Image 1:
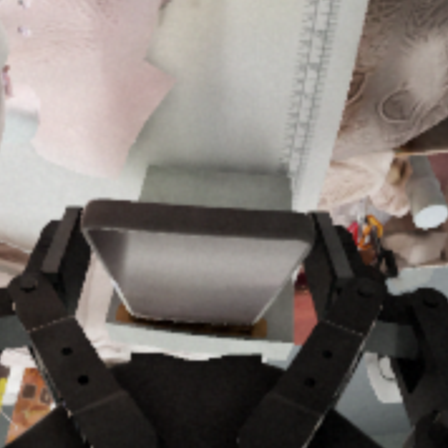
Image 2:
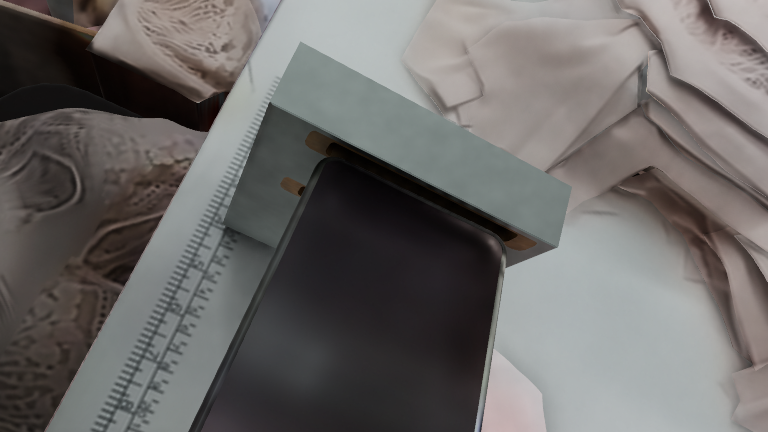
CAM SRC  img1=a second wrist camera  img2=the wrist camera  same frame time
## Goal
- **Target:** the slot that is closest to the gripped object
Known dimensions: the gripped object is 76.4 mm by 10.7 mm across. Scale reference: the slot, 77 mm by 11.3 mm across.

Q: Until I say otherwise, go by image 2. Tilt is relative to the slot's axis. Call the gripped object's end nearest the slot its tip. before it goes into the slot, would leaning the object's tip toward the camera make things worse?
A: no

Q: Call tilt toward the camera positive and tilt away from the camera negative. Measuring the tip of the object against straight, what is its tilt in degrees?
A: -16°

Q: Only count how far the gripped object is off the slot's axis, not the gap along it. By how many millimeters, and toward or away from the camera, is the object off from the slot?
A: 4 mm away from the camera.

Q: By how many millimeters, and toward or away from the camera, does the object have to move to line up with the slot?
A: 4 mm toward the camera.

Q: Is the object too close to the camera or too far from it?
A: Too far

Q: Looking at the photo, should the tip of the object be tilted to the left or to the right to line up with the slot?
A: To the right.

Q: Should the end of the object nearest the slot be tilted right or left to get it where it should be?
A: right

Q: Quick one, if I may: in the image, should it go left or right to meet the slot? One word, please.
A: right

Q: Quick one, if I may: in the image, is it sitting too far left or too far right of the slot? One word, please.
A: left

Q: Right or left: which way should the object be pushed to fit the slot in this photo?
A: It should be pushed to the right.

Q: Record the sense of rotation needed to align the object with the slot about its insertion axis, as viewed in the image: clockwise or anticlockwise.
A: clockwise
